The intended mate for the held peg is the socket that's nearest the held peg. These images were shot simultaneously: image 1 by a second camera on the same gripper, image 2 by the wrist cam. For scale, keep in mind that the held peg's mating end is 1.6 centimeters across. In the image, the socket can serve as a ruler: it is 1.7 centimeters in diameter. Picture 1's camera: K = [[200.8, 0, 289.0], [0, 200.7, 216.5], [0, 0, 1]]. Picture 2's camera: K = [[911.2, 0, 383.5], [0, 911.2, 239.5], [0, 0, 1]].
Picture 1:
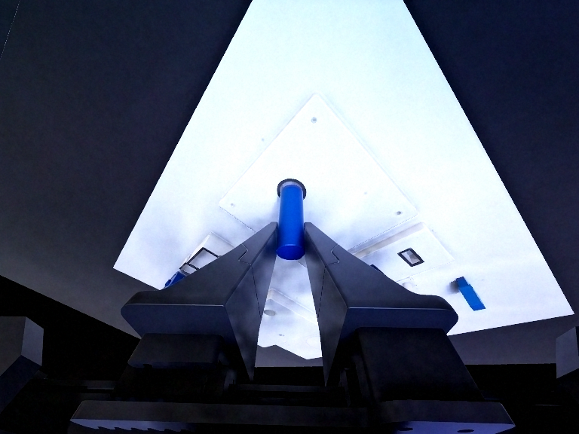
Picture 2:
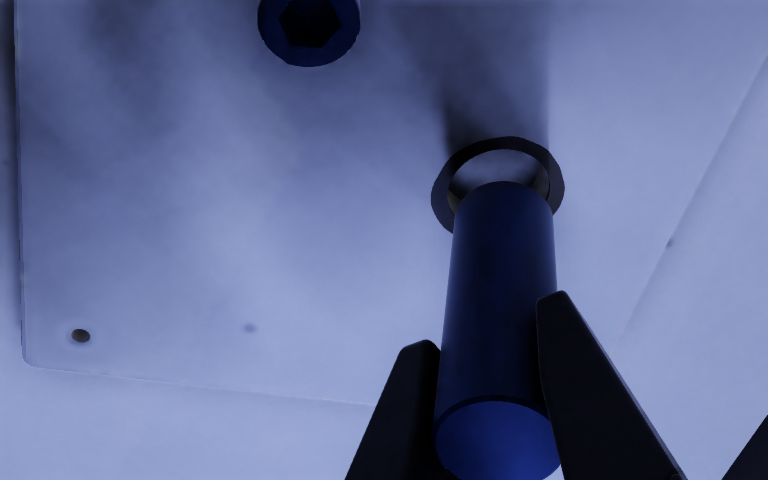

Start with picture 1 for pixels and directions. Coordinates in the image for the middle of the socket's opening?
(291, 191)
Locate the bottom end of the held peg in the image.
(291, 193)
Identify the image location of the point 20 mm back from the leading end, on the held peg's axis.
(291, 213)
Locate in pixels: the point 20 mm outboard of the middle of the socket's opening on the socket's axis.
(287, 208)
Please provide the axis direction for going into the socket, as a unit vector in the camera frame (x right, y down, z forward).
[0.14, -0.63, 0.76]
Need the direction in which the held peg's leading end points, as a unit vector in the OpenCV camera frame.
[0.01, -0.75, 0.67]
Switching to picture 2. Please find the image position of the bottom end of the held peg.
(503, 221)
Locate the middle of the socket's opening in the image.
(498, 192)
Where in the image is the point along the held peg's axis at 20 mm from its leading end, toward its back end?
(500, 296)
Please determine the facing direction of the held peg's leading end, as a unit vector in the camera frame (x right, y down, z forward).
[0.13, -0.56, 0.82]
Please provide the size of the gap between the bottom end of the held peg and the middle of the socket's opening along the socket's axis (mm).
5
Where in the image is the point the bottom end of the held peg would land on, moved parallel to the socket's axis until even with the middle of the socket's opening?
(499, 204)
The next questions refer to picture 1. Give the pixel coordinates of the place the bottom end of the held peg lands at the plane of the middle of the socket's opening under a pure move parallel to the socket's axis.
(292, 189)
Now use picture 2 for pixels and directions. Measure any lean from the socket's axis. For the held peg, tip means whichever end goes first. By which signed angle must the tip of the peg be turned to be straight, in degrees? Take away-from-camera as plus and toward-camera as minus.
-7°
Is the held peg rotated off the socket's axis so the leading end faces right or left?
right
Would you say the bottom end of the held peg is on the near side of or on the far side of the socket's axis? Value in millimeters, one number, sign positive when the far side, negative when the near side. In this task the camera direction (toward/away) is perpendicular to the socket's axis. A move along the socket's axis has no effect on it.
2
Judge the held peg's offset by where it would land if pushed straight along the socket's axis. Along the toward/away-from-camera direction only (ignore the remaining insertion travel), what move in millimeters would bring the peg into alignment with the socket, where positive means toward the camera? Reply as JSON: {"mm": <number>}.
{"mm": 2}
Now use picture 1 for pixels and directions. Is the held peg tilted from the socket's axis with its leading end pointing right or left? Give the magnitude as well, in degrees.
9 deg left
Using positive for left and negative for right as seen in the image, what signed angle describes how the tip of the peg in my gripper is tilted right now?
9°
